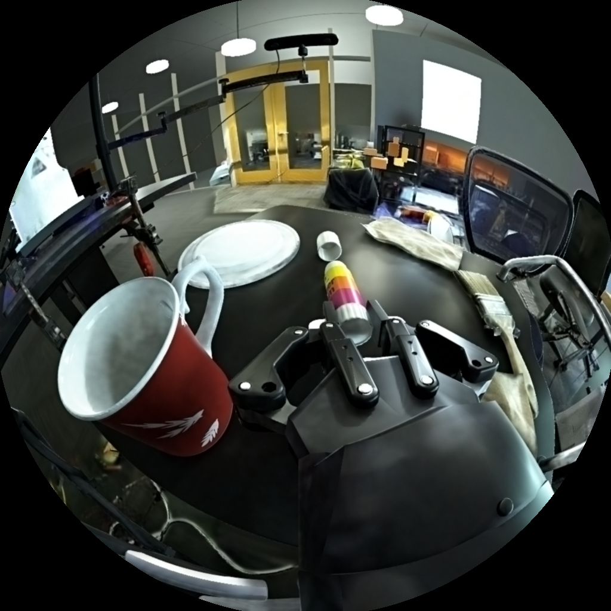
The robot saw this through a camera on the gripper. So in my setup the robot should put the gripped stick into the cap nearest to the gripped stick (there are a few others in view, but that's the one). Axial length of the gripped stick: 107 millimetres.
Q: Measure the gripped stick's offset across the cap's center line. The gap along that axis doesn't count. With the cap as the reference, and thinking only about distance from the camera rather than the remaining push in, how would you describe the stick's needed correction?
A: Closer to the camera

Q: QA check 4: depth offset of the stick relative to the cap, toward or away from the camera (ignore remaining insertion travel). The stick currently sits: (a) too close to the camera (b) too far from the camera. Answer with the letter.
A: b

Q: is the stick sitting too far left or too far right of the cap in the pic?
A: too far right

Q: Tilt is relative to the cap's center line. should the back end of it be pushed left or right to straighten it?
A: left

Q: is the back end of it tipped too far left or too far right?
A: right

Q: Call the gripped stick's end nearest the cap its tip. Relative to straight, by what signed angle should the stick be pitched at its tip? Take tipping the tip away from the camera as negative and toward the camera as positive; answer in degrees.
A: +10°

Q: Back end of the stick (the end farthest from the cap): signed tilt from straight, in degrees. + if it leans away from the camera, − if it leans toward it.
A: -10°

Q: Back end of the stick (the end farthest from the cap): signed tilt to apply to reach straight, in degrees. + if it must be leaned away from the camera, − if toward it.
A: 10°
